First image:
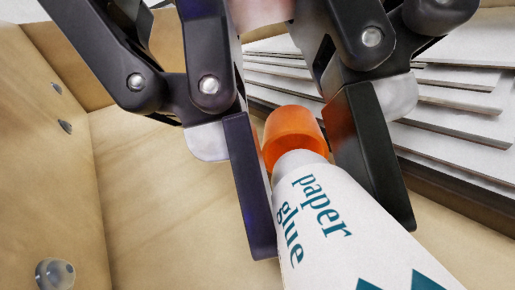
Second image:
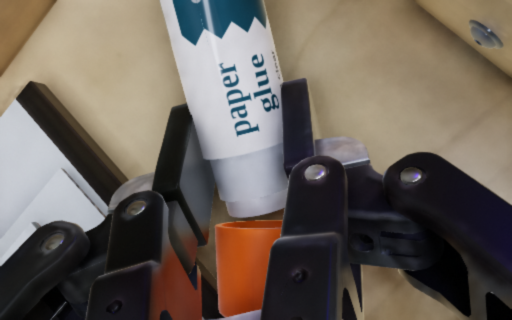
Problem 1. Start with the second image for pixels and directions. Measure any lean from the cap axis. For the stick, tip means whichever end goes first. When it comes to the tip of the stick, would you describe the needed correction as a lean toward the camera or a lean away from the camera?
Toward
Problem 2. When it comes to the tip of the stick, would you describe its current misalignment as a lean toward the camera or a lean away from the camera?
Away
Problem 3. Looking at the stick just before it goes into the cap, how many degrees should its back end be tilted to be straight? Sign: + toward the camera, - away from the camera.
-12°
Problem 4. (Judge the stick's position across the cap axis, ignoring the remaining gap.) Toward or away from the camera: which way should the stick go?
Toward the camera
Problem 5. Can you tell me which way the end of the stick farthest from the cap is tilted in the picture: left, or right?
Left
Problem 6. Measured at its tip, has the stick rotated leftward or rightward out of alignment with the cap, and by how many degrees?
Rightward, 13°
